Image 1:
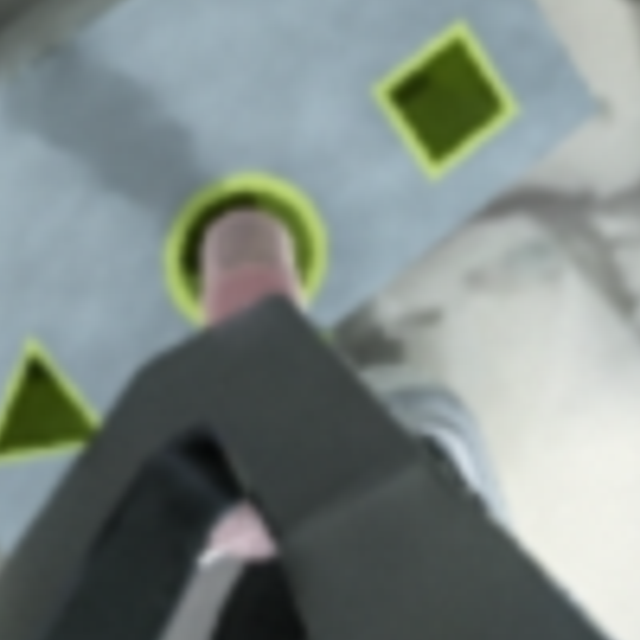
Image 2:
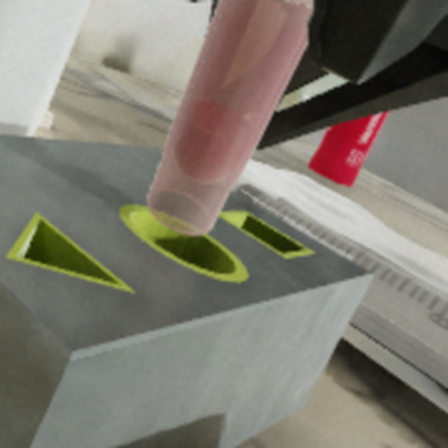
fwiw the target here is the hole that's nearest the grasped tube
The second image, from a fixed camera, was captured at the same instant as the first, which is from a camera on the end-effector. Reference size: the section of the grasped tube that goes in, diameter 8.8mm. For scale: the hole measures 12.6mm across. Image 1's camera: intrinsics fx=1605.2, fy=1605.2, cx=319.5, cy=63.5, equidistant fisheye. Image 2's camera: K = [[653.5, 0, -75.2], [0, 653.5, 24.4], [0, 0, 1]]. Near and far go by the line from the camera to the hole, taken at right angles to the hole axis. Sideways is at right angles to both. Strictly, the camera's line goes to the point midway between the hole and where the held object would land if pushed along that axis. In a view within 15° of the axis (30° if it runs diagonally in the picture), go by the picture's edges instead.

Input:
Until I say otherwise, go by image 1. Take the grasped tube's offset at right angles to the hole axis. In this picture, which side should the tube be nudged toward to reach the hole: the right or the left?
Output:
It should be nudged toward the right.

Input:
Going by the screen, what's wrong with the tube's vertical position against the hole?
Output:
It's high

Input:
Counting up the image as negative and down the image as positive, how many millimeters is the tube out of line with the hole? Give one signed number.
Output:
-1.7 mm

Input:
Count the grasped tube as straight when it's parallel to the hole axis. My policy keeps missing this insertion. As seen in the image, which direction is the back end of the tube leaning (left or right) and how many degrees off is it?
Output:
Left, 12 degrees

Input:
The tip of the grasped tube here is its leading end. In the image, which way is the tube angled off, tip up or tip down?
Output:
Tip up

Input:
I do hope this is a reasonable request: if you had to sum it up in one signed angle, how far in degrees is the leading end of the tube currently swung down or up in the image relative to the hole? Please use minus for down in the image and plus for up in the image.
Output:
+18°
